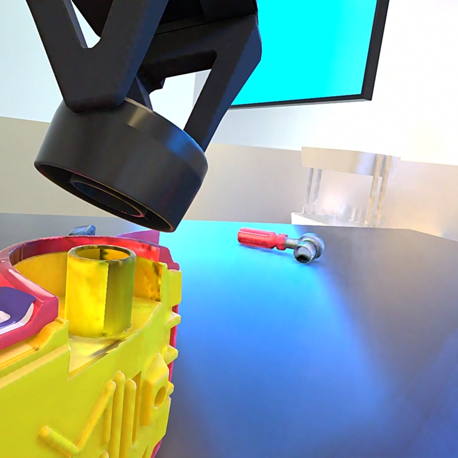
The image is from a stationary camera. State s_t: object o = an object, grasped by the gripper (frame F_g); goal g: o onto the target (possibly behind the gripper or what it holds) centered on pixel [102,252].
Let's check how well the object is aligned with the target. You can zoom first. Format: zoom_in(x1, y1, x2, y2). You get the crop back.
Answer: zoom_in(0, 50, 240, 290)
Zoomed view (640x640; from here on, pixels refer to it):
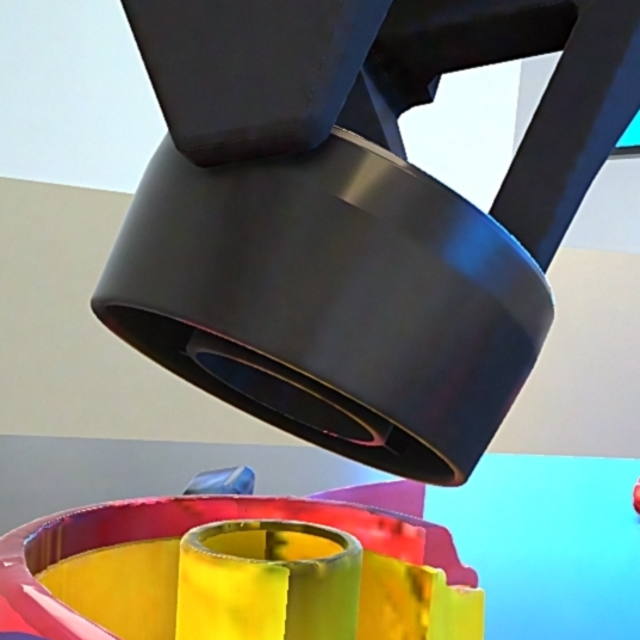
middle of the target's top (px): (274, 539)
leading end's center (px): (284, 403)
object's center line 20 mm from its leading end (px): (361, 250)
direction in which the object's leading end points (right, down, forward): [-0.38, 0.90, -0.22]
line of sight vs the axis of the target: 74.7°
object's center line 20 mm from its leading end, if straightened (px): (296, 220)
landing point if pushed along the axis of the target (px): (275, 541)
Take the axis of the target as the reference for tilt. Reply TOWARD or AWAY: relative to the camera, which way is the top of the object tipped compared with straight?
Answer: AWAY
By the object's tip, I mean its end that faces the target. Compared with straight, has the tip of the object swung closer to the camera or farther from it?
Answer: closer
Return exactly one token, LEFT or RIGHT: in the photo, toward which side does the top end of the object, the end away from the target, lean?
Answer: RIGHT
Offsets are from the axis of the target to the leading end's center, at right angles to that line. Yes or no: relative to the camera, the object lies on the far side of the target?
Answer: No
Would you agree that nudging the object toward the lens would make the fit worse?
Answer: Yes
